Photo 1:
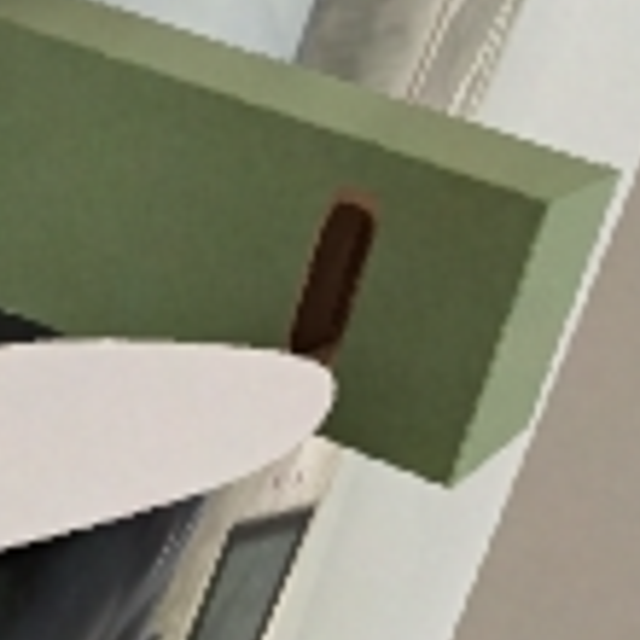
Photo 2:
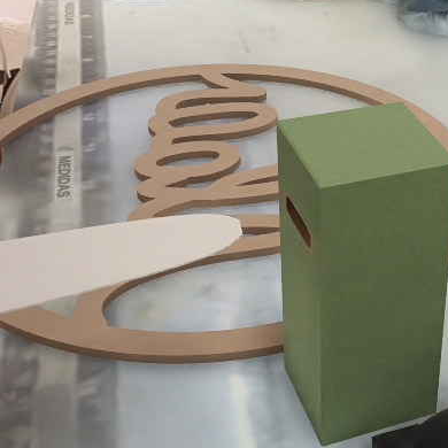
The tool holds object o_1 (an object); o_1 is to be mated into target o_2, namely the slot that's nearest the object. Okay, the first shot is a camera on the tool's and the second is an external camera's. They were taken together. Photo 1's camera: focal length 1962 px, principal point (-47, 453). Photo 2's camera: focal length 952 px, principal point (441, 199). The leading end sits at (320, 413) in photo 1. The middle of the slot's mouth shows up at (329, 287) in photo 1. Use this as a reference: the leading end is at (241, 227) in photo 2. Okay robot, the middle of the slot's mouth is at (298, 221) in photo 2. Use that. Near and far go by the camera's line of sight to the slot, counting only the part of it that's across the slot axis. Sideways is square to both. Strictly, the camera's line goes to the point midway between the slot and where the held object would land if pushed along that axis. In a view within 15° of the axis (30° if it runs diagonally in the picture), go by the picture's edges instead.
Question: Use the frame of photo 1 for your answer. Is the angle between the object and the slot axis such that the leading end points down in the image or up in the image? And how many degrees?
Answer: down, 8.8°
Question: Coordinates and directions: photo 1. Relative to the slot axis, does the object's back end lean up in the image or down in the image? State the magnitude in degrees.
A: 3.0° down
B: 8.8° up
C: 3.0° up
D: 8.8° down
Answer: B
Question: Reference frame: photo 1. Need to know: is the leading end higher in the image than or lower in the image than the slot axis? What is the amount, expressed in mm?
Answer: lower, 10.7 mm
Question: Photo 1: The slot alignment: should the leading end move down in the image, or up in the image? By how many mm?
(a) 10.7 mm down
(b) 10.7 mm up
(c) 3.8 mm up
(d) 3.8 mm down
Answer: b
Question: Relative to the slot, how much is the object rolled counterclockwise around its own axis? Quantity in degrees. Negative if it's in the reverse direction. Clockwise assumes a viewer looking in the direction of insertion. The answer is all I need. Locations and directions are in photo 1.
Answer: -13.1
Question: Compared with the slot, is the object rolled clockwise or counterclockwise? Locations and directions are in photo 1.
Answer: clockwise
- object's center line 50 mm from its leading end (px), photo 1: (56, 448)
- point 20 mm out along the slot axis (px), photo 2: (211, 238)
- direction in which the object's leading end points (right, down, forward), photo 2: [0.95, -0.20, 0.25]
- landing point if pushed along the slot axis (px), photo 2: (309, 213)
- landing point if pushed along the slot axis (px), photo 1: (370, 383)
